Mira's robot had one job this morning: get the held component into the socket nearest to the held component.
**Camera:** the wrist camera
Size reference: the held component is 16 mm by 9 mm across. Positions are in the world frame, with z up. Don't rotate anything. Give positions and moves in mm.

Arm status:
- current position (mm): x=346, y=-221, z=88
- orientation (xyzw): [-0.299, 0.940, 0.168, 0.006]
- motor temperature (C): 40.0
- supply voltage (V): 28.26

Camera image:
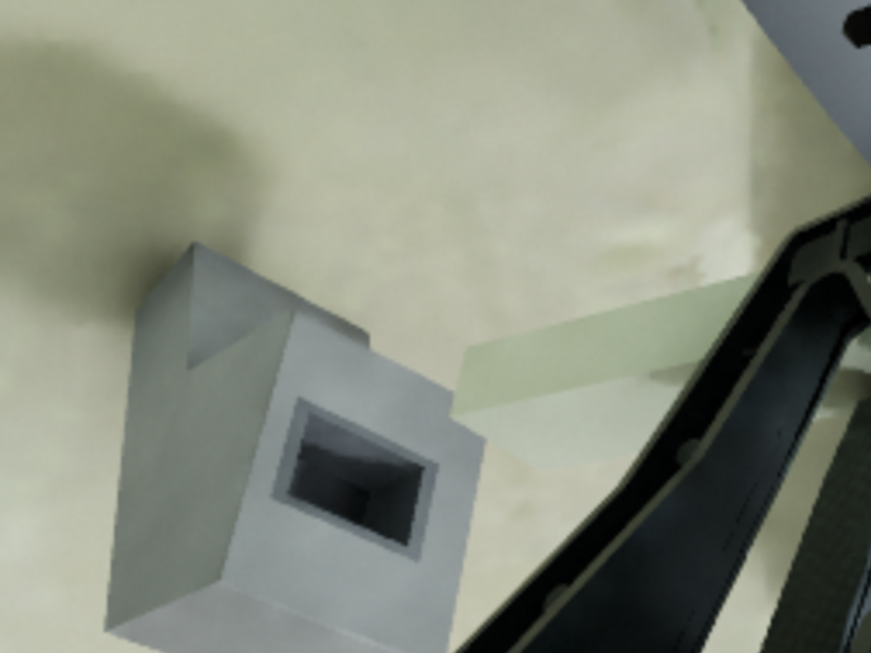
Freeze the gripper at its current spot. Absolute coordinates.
x=346, y=-221, z=88
